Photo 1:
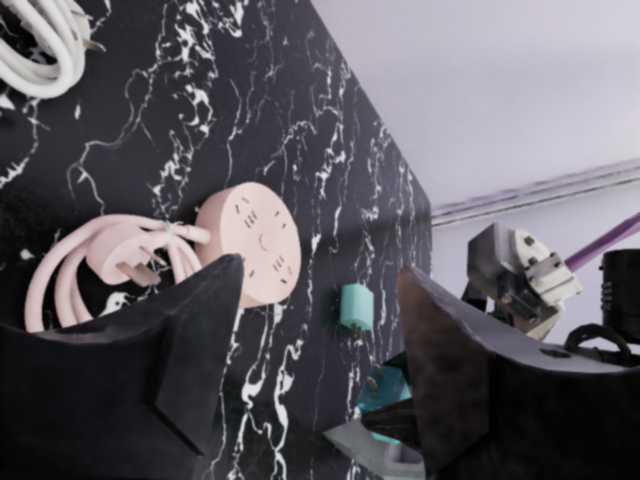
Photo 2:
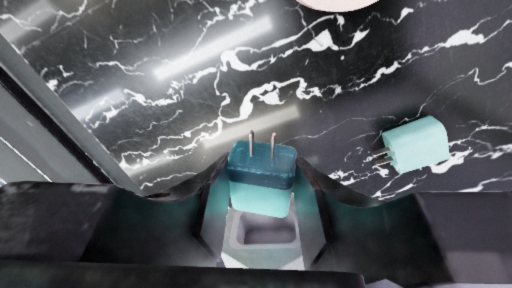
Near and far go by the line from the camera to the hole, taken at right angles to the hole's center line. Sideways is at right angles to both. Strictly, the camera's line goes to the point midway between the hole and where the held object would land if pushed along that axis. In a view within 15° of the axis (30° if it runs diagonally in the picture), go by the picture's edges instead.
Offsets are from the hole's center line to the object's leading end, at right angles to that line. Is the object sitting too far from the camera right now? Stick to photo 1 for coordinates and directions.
Yes
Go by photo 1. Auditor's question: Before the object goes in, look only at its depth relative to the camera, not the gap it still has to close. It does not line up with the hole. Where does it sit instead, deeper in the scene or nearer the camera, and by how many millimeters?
Deeper in the scene, 2 mm
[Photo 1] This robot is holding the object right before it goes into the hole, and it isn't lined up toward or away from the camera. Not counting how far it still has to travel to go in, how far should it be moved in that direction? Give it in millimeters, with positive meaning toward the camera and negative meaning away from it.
+2 mm
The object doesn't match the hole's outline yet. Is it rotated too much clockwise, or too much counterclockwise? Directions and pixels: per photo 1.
It's rotated too much clockwise.
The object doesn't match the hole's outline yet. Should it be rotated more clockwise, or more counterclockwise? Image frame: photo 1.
It should be rotated more counterclockwise.
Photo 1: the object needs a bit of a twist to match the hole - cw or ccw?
ccw
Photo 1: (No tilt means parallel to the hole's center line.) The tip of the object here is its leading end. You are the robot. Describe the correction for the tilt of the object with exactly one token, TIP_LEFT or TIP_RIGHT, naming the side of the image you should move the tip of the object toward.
TIP_RIGHT
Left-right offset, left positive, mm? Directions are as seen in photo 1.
2 mm
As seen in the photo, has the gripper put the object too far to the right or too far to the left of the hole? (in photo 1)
It has put it too far to the left.
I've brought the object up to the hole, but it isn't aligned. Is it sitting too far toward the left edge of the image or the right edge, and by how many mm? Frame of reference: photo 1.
The left edge, 2 mm
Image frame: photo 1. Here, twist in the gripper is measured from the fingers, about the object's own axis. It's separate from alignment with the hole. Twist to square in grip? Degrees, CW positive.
-10°
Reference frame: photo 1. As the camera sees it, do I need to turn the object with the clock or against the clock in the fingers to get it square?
against
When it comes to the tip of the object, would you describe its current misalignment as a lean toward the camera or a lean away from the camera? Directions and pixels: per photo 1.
Toward
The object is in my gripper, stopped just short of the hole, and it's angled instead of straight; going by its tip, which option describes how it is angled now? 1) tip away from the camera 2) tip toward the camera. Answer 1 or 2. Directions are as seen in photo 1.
2
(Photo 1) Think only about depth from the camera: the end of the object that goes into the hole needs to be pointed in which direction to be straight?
Away from the camera
